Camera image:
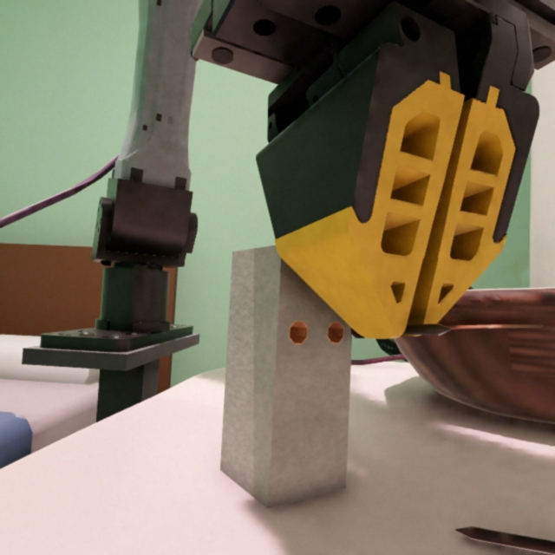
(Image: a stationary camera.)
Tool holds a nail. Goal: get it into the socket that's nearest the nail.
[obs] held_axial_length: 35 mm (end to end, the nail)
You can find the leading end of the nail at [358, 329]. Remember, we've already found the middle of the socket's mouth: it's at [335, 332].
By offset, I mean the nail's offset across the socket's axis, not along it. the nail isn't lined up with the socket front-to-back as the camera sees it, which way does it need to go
forward, toward the camera
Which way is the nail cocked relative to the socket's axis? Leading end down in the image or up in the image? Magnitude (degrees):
down, 4 degrees
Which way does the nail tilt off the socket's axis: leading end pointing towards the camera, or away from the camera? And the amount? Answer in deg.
away, 6 degrees
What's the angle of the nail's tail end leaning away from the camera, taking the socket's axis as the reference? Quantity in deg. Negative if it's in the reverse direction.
-6
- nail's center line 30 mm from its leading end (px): [435, 329]
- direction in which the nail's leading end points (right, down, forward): [-0.47, 0.11, 0.87]
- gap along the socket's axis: 7.3 mm
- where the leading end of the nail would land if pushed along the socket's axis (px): [342, 327]
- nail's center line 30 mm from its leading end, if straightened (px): [442, 338]
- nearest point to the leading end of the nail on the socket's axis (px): [351, 334]
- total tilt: 7 degrees
